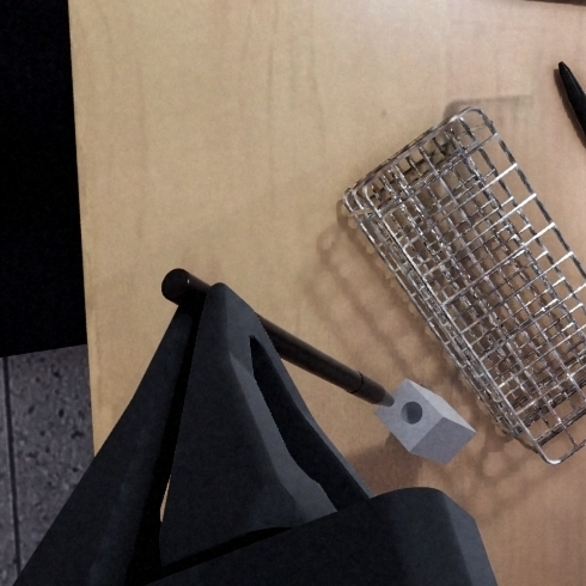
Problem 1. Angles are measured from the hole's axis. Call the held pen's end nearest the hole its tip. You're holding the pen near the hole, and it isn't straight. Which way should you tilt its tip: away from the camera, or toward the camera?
toward
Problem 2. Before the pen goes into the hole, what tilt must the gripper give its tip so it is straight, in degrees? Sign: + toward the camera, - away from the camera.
+4°
